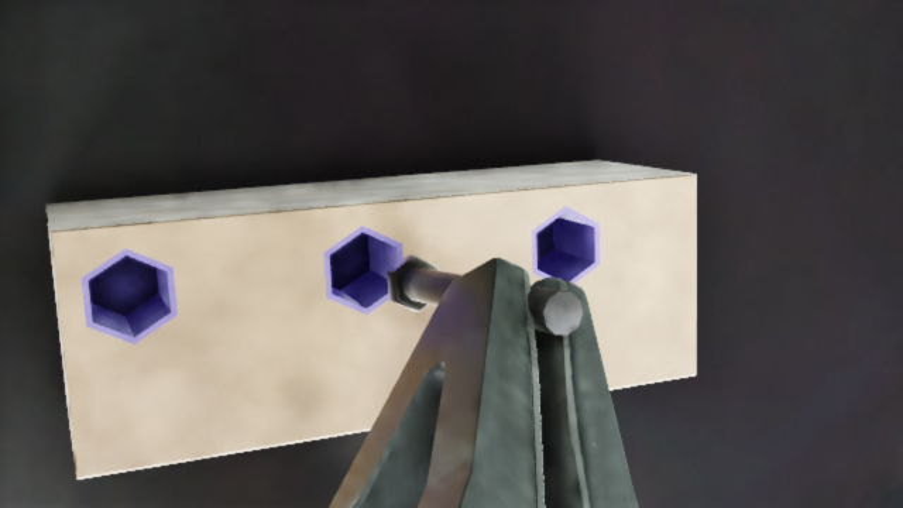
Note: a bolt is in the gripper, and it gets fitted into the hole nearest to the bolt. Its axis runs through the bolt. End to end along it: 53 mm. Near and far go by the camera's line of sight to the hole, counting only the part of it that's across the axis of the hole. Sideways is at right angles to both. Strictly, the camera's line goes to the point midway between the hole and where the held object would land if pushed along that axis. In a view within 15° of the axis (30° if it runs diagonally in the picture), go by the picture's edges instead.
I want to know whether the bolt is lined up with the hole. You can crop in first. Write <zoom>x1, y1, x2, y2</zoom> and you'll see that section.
<zoom>250, 150, 530, 430</zoom>
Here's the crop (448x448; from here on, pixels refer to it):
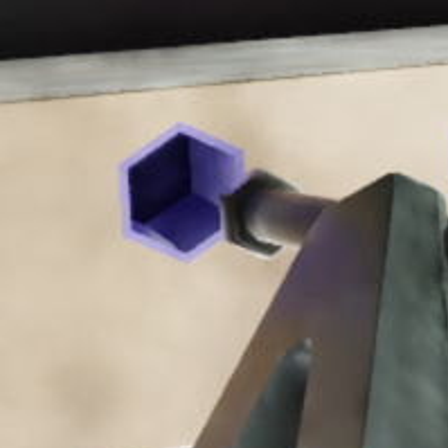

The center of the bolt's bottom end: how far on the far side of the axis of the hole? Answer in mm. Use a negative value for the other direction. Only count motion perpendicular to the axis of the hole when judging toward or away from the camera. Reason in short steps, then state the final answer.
Leading end at [254, 212], hole at [183, 193]
Gap along the axis ≈ 3.2 mm
Pushed straight in, it lands at [244, 207]
Its miss has a component of 60.2 px further from the camera
Scale that way ≈ 8.9 px/mm
Offset = 60.2 / 8.9 = 6.8 mm
Answer: 6.8

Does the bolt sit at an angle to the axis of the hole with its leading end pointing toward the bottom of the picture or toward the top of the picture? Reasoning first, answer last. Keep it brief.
Leading end at [254, 212]
10 mm back along its center line: [290, 219]
If it were straight, that would be at [288, 229]
The difference has a component of 10.3 px toward the top of the picture
At about 10.12 px/mm, that's 10.3 / 10.12 = 1.0 mm
Its rear end leans asin(1.0 / 10) = 6° that way, so its leading end points toward the bottom of the picture
Answer: Down
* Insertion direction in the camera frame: [-0.37, -0.15, 0.92]
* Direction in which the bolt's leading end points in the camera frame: [-0.39, -0.04, 0.92]
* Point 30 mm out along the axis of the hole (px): [283, 249]
